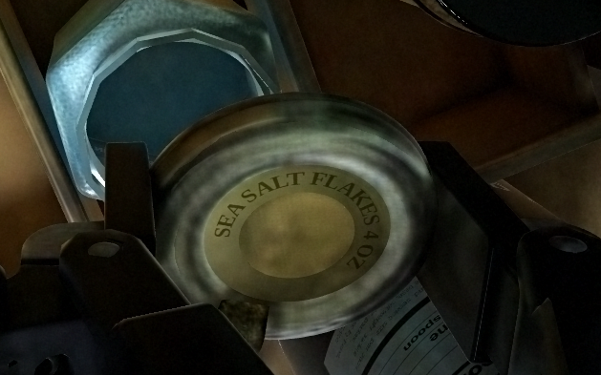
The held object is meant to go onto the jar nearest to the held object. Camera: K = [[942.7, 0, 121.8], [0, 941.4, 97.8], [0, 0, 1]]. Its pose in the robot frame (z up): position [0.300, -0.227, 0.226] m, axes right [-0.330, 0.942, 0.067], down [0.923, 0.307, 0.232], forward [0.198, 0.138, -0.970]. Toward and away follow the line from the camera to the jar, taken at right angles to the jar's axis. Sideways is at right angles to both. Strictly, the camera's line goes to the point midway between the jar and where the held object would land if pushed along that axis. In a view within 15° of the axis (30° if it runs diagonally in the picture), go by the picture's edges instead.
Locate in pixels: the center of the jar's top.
[183, 136]
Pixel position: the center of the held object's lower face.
[282, 212]
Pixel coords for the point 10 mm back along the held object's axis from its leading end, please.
[293, 253]
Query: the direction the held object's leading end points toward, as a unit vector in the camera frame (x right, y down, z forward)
[-0.03, -0.57, 0.82]
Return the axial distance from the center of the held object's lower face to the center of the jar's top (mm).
31.9 mm
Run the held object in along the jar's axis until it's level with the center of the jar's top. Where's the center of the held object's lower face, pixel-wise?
[246, 157]
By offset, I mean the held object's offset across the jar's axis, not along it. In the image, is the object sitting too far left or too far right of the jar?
Right
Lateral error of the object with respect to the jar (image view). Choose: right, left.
Right
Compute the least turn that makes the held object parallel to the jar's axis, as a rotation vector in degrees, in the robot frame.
[5, -20, 0]
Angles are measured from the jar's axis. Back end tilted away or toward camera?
away
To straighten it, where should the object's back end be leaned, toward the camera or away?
It should be leaned toward the camera.
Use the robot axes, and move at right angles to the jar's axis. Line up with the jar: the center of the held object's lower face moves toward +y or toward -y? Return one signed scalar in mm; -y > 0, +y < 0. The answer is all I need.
+13.7
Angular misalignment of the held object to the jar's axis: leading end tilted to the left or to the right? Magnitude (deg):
right, 12°
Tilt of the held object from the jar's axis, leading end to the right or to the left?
right
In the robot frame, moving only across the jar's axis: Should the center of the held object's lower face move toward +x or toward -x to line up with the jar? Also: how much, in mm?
-x, 0.1 mm
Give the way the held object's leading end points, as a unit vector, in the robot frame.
[-0.35, -0.09, -0.93]
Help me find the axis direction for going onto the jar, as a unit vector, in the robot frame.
[0.00, 0.00, -1.00]
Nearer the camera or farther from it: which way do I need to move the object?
Nearer the camera.
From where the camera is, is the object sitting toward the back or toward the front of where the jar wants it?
back
